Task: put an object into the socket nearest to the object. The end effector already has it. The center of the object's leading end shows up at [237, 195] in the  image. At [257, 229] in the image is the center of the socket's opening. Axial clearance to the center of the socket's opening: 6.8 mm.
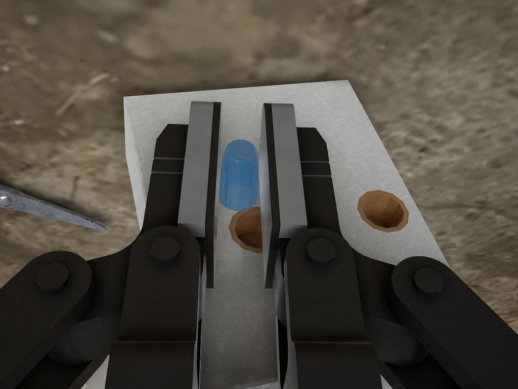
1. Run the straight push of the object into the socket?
Not yet. Tilt the object's rear end 5° right, pivoting on its leading end. Shift the object 6.9 mm right and 4.3 mm to the near side. Then slide it straight in.
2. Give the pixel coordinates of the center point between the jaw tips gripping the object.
[240, 152]
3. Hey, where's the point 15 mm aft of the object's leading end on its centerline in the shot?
[240, 155]
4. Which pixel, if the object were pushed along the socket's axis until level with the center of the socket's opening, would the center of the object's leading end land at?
[235, 211]
